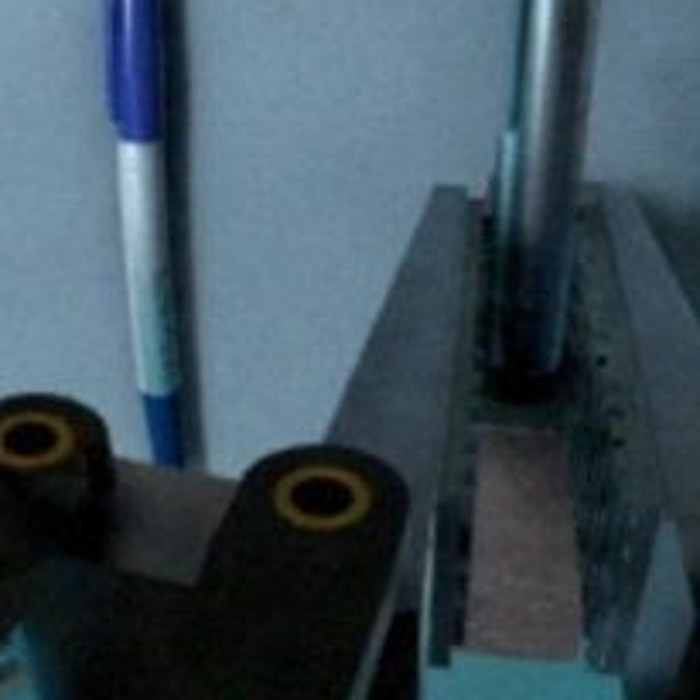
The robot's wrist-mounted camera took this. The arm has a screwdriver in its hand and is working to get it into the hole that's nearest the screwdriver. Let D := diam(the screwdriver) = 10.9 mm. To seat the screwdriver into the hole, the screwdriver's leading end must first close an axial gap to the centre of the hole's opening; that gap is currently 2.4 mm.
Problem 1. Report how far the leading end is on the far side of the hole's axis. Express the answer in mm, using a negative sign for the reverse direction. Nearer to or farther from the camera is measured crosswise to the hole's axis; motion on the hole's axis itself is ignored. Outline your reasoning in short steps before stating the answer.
Leading end at (519, 355), hole at (518, 376)
Gap along the axis ≈ 2.4 mm
Pushed straight in, it lands at (518, 369)
Its miss has a component of 6.7 px away from the camera
Scale that way ≈ 3.97 px/mm
Offset = 6.7 / 3.97 = 1.7 mm
Answer: 1.7
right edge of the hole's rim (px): (570, 380)
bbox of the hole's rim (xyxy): [467, 349, 569, 405]
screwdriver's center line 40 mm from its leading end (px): (546, 78)
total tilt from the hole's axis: 2°
